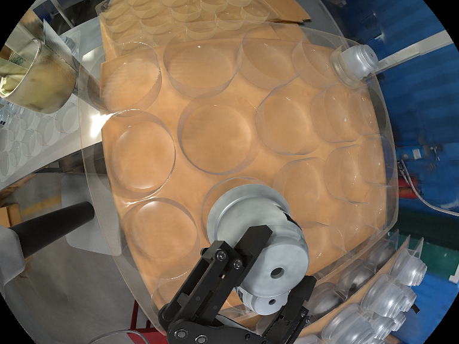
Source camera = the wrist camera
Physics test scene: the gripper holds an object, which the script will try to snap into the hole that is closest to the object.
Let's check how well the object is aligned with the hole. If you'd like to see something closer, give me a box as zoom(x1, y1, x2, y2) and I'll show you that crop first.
zoom(150, 110, 320, 280)
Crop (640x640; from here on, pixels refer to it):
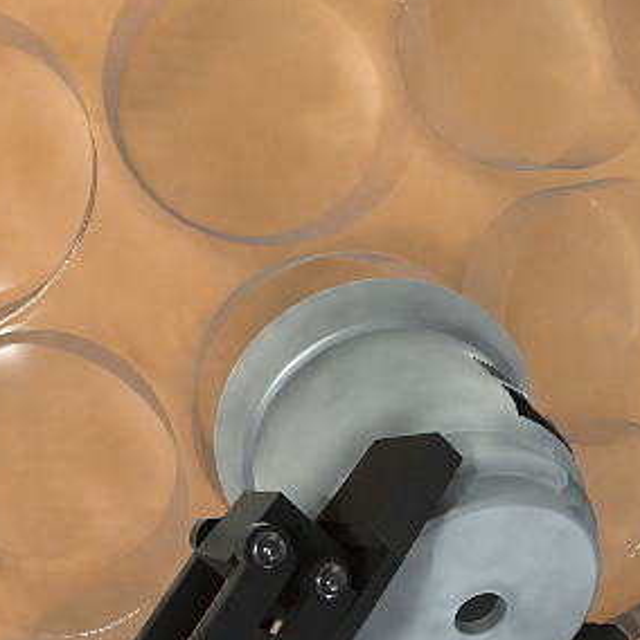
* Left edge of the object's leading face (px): [214, 440]
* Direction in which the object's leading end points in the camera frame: [-0.11, -0.12, 0.99]
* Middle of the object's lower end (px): [379, 436]
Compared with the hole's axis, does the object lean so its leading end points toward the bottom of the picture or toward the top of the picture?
Up
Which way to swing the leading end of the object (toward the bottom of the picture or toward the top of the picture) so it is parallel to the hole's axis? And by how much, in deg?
6 degrees down
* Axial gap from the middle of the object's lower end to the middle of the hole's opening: 22.3 mm
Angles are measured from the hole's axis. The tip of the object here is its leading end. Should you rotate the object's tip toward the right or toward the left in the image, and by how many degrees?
Toward the left, 6°
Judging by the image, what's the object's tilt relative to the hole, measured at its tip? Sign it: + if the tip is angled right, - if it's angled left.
6°
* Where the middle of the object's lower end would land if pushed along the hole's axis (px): [356, 414]
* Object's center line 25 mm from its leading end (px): [401, 475]
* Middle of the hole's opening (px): [355, 413]
